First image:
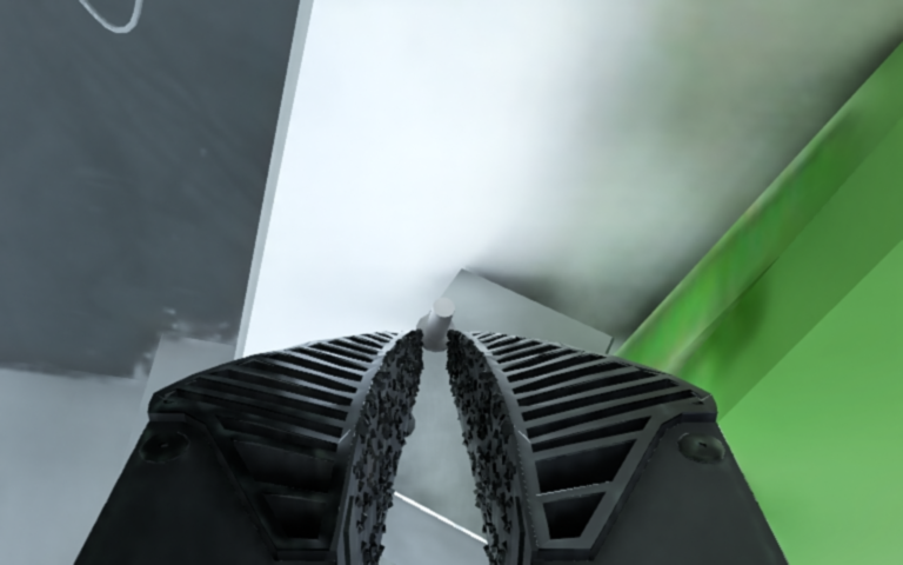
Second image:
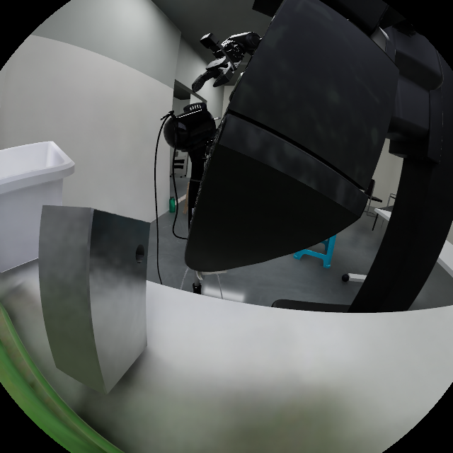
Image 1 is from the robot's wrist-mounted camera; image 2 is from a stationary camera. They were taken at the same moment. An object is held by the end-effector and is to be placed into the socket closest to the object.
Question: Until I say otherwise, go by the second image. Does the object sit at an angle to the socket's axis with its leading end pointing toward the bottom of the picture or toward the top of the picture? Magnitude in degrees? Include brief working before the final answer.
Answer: Leading end at [197, 270]
10 mm back along its center line: [223, 267]
If it were straight, that would be at [224, 273]
The difference has a component of 5.3 px toward the top of the picture
At about 2.7 px/mm, that's 5.3 / 2.7 = 2.0 mm
Its rear end leans asin(2.0 / 10) = 12° that way, so its leading end points toward the bottom of the picture
So: down, 12 degrees

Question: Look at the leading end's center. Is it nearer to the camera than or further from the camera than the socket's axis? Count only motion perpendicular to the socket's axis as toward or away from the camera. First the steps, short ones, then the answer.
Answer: The second image: leading end at [197, 270], socket at [140, 253]
The first image: leading end at [434, 336], socket at [395, 422]
Let g be the gap along the axis, d the offset away from the second image's camera, and s the offset downward in the second image
s ≈ 3.6 mm
In the second image it looks 21.8 mm out along the axis: 0.9 g + 0.44 d - 0.01 s = 21.8
In the first image it looks 4.0 mm across the axis (right is positive): -0.88 d + 0.47 s = 4.0
Solving: g = 25.5 mm, d = -2.6 mm
So: nearer

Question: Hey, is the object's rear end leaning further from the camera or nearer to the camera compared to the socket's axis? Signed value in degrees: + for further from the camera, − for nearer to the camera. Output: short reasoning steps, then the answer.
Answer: If it were straight, the object would be seen about 81° from end-on
It's seen about 73° from end-on
Its rear end leans 81 - 73 = 8° nearer to the camera, so its leading end points further from the camera
So: -8

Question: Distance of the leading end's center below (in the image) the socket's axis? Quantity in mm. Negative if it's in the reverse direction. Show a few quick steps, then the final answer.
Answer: Leading end at [197, 270], socket at [140, 253]
Gap along the axis ≈ 25.6 mm
Pushed straight in, it lands at [136, 261]
Its miss has a component of 8.6 px toward the bottom of the picture
Scale that way ≈ 2.42 px/mm
Offset = 8.6 / 2.42 = 3.6 mm
So: 3.6
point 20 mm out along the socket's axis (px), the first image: [407, 359]
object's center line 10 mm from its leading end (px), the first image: [443, 310]
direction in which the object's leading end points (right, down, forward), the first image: [-0.17, 0.51, 0.85]
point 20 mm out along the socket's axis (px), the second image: [185, 259]
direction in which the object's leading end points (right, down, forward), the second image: [-0.98, 0.14, 0.12]
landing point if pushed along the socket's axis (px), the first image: [416, 418]

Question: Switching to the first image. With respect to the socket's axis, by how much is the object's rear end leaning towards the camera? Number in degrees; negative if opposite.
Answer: 14
